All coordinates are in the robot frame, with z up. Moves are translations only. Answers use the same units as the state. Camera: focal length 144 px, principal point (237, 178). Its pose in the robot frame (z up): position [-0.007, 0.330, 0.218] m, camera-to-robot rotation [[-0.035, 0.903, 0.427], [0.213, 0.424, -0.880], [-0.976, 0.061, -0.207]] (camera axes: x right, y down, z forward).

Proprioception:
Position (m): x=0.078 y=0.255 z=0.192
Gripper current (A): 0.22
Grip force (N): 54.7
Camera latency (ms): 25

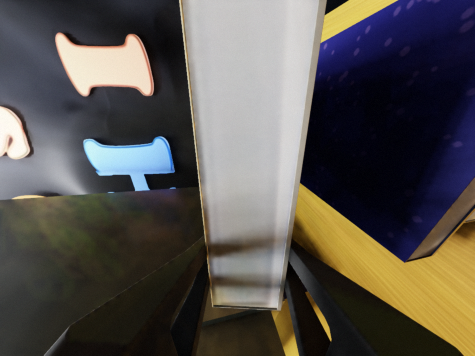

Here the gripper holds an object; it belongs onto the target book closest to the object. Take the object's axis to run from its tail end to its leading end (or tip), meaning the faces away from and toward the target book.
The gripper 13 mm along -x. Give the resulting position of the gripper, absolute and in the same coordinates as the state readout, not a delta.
x=0.065 y=0.255 z=0.192
